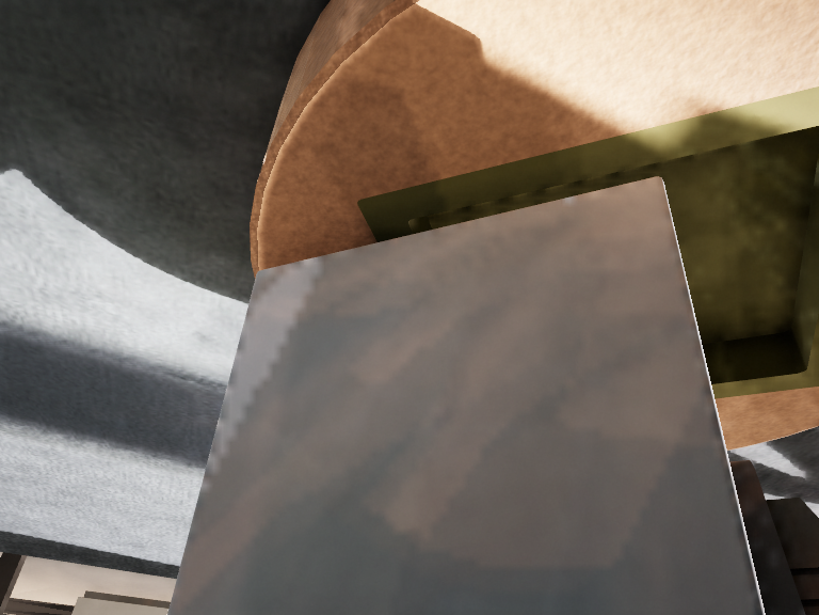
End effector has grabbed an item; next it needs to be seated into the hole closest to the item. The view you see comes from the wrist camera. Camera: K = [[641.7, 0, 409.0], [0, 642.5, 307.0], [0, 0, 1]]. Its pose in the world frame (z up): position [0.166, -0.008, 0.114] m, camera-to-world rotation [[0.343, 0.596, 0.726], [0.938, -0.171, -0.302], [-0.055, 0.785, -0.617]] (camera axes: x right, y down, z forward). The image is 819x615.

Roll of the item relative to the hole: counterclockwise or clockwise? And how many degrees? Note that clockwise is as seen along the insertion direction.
1° counterclockwise

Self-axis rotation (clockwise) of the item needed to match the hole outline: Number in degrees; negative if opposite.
1

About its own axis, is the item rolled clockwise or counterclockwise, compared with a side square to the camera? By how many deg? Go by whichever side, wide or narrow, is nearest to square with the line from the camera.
14° counterclockwise

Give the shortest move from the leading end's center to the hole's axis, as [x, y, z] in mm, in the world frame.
[9.6, 27.2, 0.0]

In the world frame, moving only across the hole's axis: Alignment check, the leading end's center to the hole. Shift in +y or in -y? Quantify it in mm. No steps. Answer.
27.2 mm +y

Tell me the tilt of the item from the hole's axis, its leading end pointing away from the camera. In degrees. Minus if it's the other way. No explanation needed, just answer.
1

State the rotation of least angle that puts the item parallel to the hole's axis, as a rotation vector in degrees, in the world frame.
[0, 1, 0]

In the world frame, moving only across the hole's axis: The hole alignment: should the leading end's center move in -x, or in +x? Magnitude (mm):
9.6 mm +x

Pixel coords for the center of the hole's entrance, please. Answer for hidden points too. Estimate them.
(629, 305)

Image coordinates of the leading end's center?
(493, 345)

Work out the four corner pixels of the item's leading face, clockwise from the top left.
(254, 268), (662, 173), (684, 407), (397, 443)

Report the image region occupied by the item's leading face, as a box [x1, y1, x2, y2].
[254, 173, 684, 443]

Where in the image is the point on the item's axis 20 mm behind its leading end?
(496, 435)

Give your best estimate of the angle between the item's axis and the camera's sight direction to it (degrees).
55

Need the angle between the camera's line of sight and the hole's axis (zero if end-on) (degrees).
53

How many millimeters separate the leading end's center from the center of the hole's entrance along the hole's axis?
11.8 mm

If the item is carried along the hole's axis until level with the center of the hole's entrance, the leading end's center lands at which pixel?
(492, 300)

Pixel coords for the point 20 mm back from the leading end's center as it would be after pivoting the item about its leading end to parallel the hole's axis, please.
(496, 435)
